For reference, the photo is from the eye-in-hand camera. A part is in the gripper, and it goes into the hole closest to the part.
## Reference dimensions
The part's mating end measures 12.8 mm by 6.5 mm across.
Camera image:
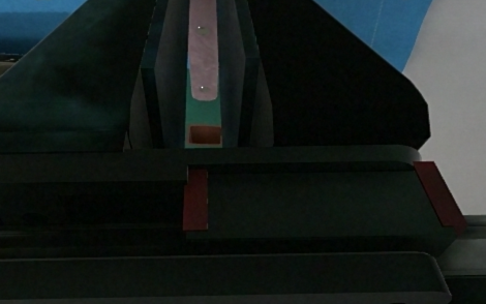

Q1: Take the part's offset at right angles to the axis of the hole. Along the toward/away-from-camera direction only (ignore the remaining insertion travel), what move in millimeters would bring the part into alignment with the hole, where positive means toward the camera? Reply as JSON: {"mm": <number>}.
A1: {"mm": 5}
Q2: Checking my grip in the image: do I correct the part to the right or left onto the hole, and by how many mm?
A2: Left, 1 mm
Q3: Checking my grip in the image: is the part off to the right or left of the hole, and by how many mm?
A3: Right, 1 mm
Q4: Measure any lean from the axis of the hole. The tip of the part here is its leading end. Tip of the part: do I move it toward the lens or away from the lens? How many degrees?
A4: Toward the lens, 8°
